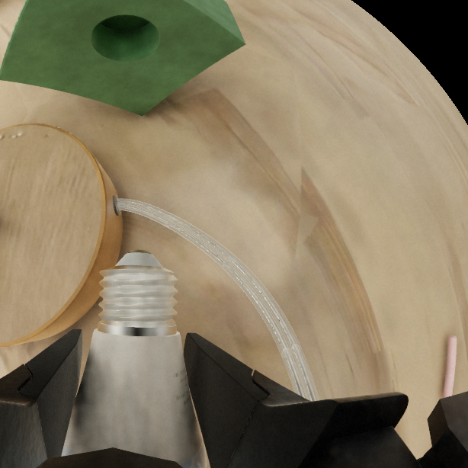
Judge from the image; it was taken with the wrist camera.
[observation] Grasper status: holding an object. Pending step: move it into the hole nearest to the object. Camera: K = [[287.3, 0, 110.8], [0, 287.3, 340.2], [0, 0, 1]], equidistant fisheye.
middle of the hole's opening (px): (125, 39)
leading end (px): (139, 250)
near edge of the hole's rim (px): (123, 14)
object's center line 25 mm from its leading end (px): (137, 323)
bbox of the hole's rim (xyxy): [90, 14, 160, 61]
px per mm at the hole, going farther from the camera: 1.5
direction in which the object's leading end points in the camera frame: [0.03, -0.99, -0.16]
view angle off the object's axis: 81°
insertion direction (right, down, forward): [0.00, -0.99, -0.11]
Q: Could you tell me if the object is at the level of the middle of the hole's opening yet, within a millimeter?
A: no
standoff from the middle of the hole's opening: 108.3 mm
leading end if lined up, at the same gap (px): (129, 248)
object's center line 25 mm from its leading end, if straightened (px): (139, 324)
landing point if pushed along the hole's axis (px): (132, 42)
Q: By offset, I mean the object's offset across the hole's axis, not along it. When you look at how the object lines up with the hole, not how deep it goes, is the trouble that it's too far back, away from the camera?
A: Yes
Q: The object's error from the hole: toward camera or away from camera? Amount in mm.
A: Away from camera, 2.5 mm.
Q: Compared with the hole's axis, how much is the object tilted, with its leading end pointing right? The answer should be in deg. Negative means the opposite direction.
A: +1
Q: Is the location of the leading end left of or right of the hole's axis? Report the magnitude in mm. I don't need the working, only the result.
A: 3.2 mm right
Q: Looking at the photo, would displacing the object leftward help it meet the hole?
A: Yes
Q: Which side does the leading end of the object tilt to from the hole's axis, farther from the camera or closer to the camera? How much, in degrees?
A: 3° closer
